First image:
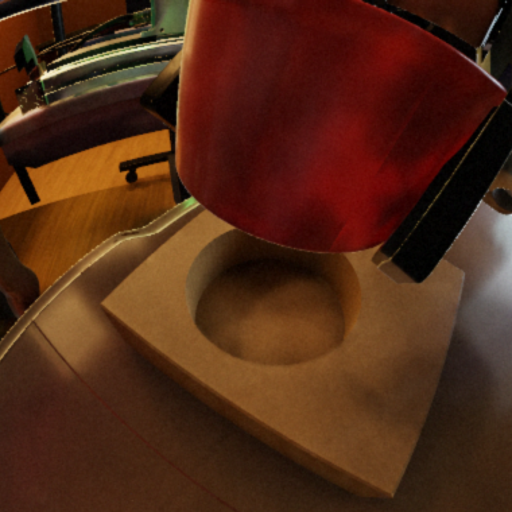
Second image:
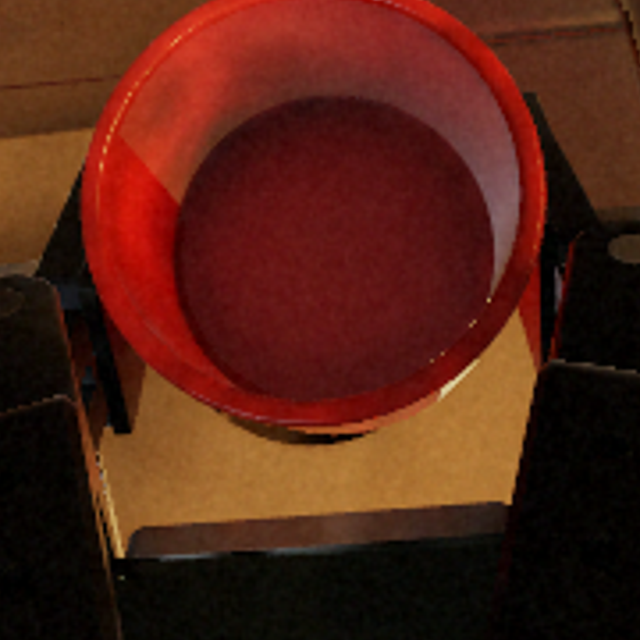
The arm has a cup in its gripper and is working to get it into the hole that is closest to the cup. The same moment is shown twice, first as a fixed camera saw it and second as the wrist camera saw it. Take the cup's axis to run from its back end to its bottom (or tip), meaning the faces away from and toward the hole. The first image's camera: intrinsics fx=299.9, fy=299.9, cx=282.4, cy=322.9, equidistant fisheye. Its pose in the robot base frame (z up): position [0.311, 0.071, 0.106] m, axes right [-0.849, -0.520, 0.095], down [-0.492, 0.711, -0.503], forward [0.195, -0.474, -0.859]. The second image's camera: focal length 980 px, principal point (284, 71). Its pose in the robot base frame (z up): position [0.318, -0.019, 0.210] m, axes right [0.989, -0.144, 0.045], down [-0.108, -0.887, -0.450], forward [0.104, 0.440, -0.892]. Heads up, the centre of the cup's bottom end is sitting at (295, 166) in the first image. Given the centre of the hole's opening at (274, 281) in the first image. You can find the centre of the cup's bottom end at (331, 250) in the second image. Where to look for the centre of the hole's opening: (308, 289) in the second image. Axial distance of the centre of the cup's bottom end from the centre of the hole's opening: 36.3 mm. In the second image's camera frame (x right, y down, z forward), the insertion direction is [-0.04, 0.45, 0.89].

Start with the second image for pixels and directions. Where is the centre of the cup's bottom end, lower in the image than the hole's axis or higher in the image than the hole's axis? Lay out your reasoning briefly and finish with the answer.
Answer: Bottom at (331, 250), hole at (308, 289)
Gap along the axis ≈ 36.3 mm
Pushed straight in, it lands at (313, 309)
Its miss has a component of 19.9 px down in the image
Scale that way ≈ 5.64 px/mm
Offset = 19.9 / 5.64 = 3.5 mm
Final answer: Lower

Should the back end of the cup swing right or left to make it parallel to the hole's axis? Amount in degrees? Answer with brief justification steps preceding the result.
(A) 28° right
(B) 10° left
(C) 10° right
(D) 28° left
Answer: Bottom at (331, 250)
30 mm back along its center line: (311, 192)
If it were straight, that would be at (354, 175)
The difference has a component of 42.8 px left
At about 8.64 px/mm, that's 42.8 / 8.64 = 5.0 mm
Its back end leans asin(5.0 / 30) = 10° that way, so its bottom points right
Final answer: C

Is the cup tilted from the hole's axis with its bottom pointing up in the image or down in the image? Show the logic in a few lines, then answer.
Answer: Bottom at (331, 250)
30 mm back along its center line: (311, 192)
If it were straight, that would be at (354, 175)
The difference has a component of 16.0 px down in the image
At about 8.19 px/mm, that's 16.0 / 8.19 = 2.0 mm
Its back end leans asin(2.0 / 30) = 4° that way, so its bottom points up in the image
Final answer: Up
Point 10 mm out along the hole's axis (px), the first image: (277, 258)
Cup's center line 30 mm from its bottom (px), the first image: (348, 35)
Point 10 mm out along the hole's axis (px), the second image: (312, 274)
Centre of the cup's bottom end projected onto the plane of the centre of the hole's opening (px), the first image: (280, 273)

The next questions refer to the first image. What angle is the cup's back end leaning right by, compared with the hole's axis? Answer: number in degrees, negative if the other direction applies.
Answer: 10

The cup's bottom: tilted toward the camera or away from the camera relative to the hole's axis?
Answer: Away
